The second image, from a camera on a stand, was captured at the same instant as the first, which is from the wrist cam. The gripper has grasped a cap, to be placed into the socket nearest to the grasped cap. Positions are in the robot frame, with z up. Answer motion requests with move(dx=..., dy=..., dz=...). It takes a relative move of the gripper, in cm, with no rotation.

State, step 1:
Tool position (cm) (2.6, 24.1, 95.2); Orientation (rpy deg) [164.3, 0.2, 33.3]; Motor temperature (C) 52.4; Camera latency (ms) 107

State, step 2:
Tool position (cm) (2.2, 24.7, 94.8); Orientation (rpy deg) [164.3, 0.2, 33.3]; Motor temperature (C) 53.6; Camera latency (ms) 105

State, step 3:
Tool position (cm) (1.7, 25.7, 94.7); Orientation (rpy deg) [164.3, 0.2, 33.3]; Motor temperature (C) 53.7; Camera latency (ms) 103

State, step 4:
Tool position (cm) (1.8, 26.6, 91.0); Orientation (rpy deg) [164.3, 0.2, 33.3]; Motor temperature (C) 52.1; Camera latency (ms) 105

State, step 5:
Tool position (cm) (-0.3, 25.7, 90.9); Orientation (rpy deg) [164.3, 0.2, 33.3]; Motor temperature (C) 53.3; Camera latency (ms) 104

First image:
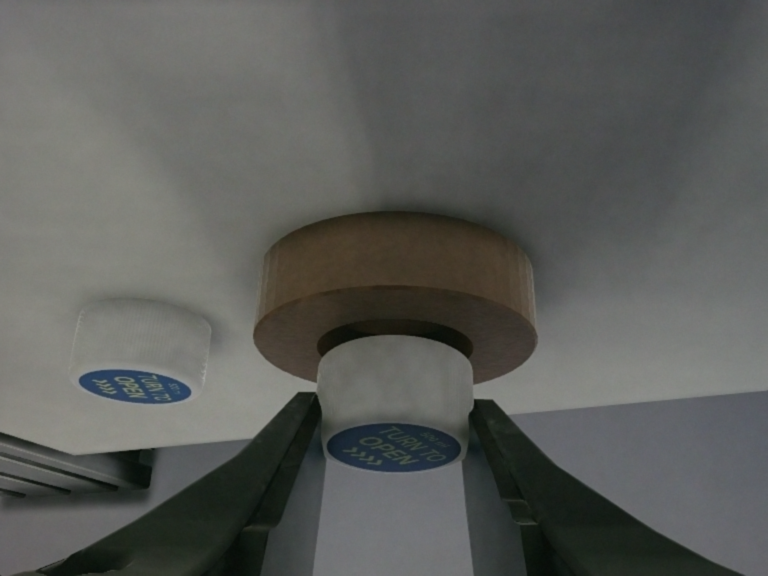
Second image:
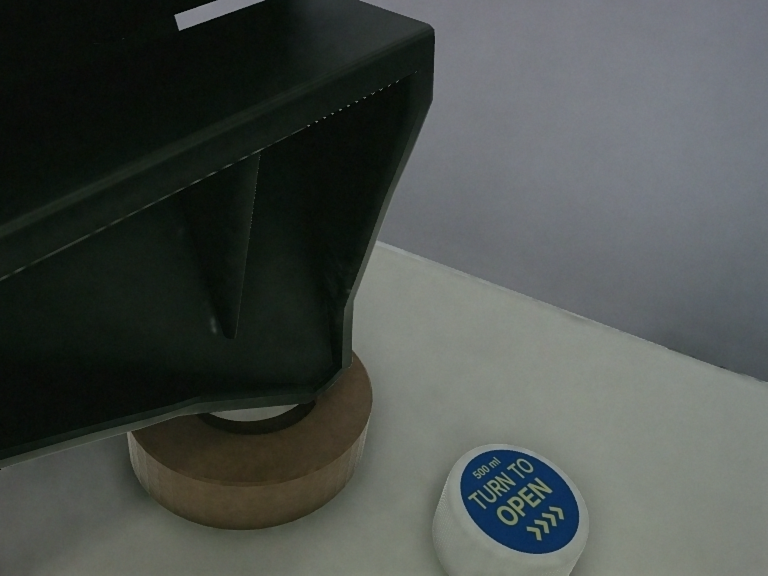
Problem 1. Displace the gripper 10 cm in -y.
move(dx=0.0, dy=-10.0, dz=0.0)

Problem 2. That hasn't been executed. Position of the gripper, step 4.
(1.8, 26.6, 91.0)

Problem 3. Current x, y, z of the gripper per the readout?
(-0.3, 25.7, 90.9)

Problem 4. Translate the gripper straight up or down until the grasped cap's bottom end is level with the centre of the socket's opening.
move(dx=0.0, dy=0.0, dz=-0.5)
